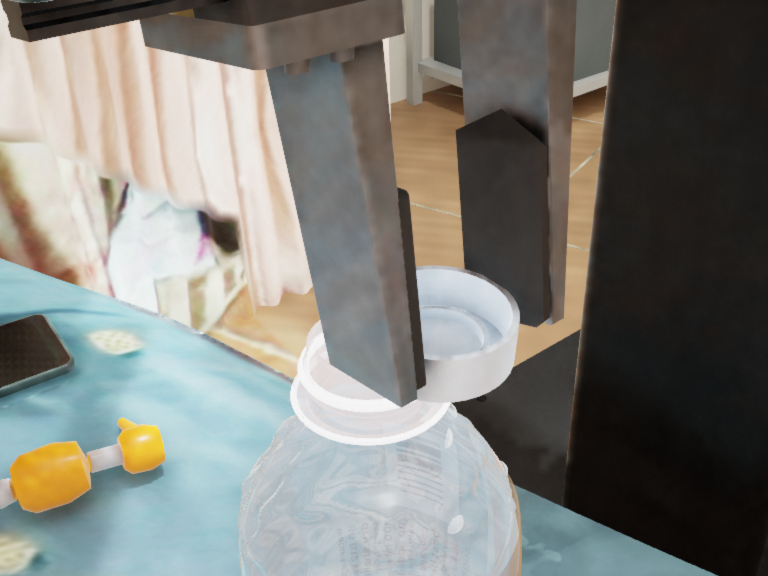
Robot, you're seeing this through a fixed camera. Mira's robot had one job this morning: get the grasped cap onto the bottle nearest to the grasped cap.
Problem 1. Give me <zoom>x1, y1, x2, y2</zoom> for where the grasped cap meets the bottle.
<zoom>298, 106, 768, 576</zoom>
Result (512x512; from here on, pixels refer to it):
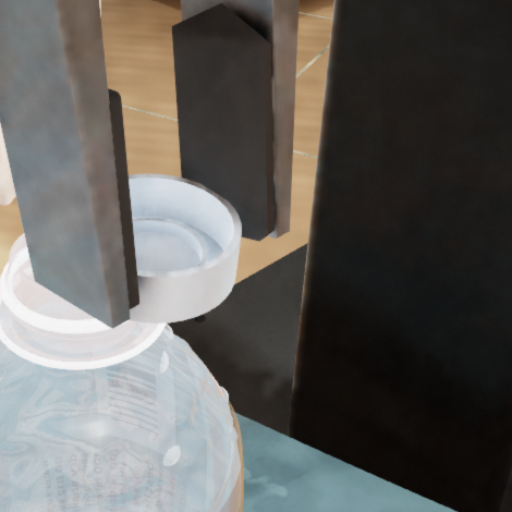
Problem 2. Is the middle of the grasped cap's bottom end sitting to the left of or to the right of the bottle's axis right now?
Right
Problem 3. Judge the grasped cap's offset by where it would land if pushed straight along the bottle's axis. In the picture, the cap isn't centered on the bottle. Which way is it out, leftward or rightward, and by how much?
Rightward, 15.3 mm
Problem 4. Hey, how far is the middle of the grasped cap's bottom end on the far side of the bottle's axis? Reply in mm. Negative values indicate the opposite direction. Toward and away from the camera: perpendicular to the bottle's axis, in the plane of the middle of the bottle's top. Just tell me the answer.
-13.4
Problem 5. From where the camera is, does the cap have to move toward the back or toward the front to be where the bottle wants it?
back
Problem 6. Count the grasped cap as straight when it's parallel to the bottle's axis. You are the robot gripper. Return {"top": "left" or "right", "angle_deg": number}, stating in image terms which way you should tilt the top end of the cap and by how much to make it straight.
{"top": "left", "angle_deg": 3}
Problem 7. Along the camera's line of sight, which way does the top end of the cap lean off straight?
Toward the camera
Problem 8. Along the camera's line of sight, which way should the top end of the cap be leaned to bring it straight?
Away from the camera
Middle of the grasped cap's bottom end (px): (150, 269)
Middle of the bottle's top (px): (77, 254)
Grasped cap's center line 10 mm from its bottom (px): (153, 230)
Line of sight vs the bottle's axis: 55 deg
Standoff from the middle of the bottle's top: 5.3 mm
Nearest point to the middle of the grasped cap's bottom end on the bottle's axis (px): (76, 234)
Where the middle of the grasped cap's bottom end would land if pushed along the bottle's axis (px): (150, 290)
